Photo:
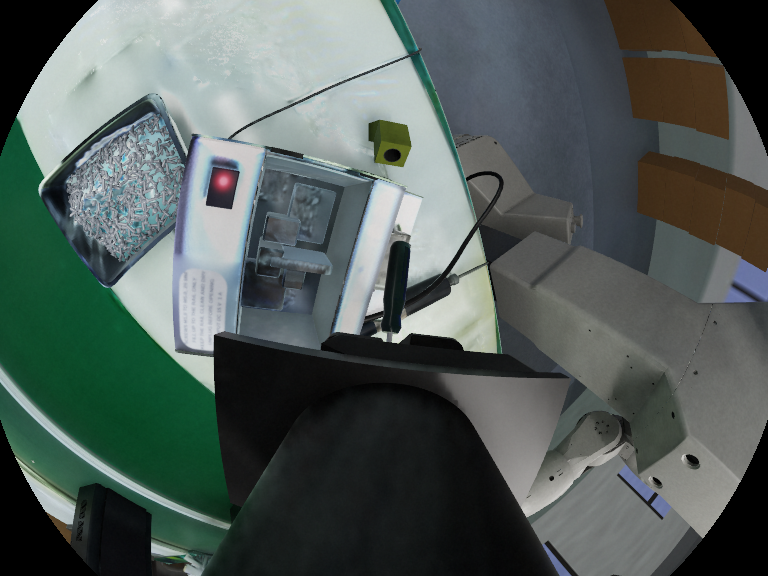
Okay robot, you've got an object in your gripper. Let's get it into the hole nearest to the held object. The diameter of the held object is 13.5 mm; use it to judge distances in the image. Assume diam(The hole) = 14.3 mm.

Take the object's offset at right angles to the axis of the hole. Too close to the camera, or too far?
Too close.
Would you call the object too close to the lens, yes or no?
Yes
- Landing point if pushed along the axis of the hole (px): (391, 152)
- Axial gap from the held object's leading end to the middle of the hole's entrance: 99 mm
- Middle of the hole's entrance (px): (392, 155)
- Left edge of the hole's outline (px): (384, 156)
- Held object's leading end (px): (401, 242)
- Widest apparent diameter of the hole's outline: 16 px
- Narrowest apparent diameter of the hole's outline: 12 px
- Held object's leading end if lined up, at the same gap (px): (402, 245)
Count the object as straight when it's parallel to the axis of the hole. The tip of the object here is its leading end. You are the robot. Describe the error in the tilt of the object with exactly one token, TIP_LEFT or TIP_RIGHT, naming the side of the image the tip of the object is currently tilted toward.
TIP_RIGHT
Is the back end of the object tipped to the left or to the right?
left
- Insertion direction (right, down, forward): [-0.05, -0.90, 0.43]
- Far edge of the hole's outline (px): (393, 161)
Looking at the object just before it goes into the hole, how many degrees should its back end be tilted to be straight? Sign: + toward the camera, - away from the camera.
+8°
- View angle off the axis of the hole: 37 degrees
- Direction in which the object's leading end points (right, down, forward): [0.13, -0.95, 0.29]
